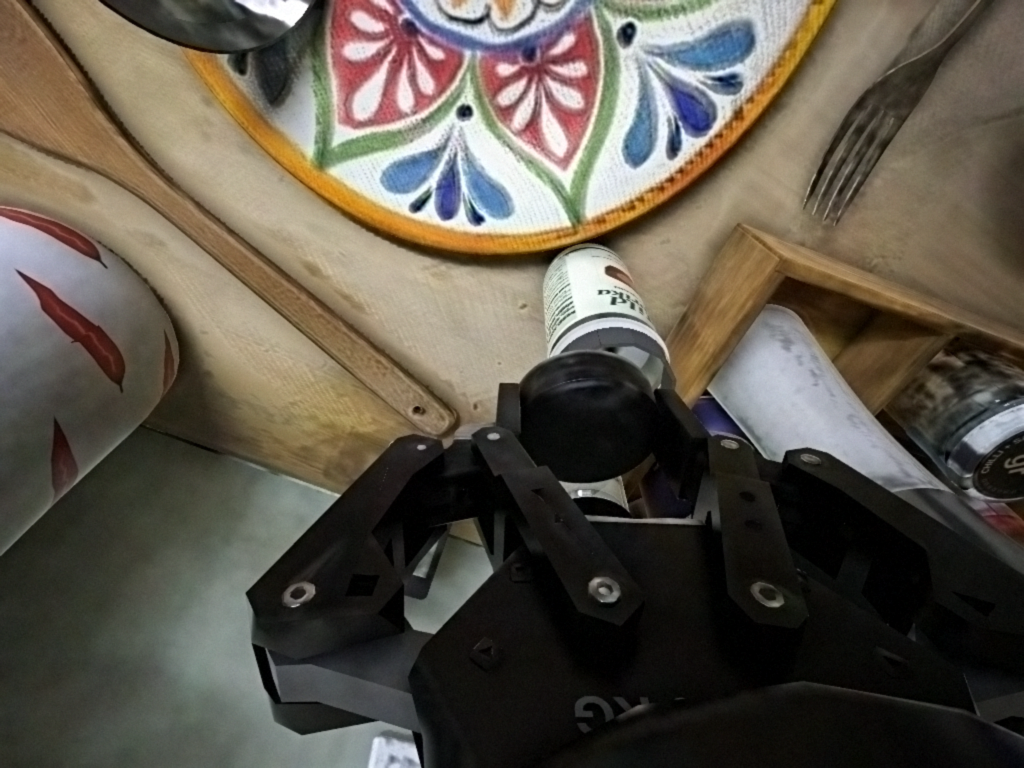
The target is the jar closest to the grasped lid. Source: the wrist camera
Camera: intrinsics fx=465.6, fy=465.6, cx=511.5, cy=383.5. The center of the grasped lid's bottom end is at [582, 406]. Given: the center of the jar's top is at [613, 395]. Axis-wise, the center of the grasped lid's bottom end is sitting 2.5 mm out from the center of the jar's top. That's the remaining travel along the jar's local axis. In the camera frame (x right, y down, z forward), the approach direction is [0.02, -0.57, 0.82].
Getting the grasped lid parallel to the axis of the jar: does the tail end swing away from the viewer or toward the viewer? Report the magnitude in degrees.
toward, 3.7°
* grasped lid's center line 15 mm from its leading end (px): [586, 434]
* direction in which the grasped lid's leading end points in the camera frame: [0.01, -0.62, 0.78]
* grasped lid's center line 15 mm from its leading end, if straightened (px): [586, 432]
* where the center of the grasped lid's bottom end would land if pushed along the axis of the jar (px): [581, 402]
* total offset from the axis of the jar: 0.0121 m
